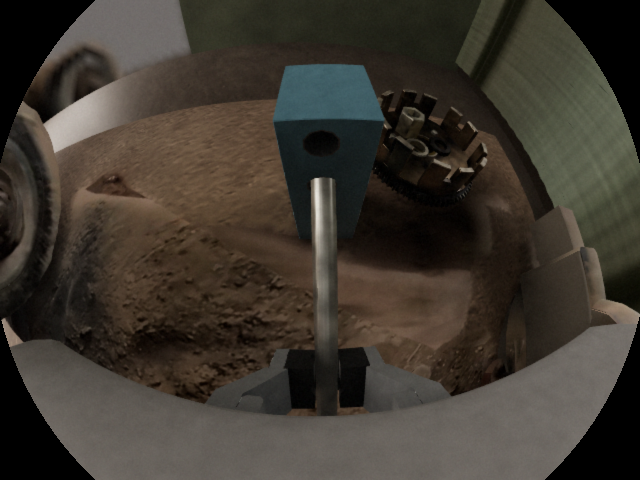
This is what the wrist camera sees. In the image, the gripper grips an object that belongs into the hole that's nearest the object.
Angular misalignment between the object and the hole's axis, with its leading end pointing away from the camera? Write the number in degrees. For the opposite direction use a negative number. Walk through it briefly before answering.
If it were straight, the object would be seen about 52° from end-on
It's seen about 74° from end-on
Its tail end leans 74 - 52 = 22° away from the camera, so its leading end points toward the camera
Answer: -22

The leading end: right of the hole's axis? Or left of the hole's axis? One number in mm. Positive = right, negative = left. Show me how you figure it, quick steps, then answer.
Leading end at (322, 180), hole at (321, 144)
Gap along the axis ≈ 19.8 mm
Pushed straight in, it lands at (321, 143)
Its miss has a component of 0.3 px right
Scale that way ≈ 2.46 px/mm
Offset = 0.3 / 2.46 = 0.1 mm
Answer: +0.1
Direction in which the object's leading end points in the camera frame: [-0.02, -1.00, 0.01]
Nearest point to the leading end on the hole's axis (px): (322, 181)
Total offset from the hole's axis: 0.4 mm
